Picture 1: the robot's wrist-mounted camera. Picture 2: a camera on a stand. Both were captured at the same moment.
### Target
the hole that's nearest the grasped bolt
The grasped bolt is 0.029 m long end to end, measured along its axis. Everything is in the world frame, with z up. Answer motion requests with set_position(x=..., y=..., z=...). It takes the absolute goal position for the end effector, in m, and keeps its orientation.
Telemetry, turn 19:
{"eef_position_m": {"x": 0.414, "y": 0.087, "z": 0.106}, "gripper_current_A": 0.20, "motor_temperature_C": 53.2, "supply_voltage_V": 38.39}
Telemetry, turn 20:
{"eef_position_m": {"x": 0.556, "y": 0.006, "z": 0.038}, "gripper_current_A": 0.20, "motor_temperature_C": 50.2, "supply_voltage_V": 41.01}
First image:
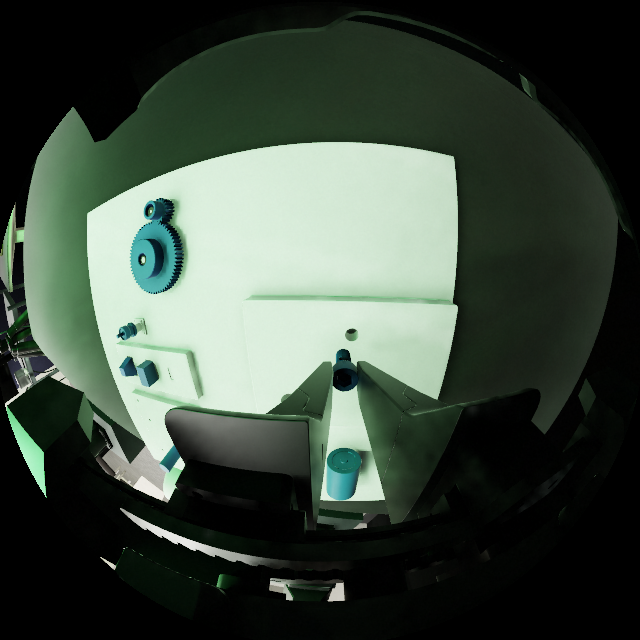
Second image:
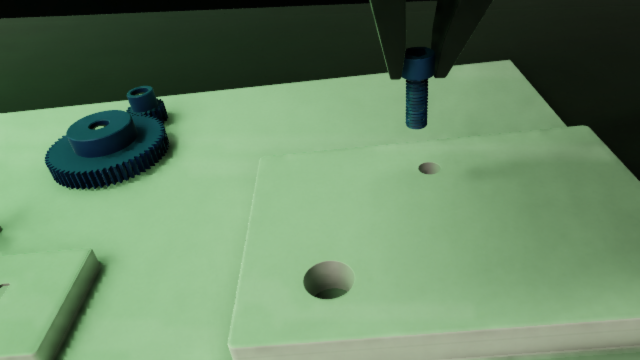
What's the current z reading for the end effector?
0.038 m
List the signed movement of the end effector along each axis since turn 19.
{"x": 0.142, "y": -0.081, "z": -0.068}
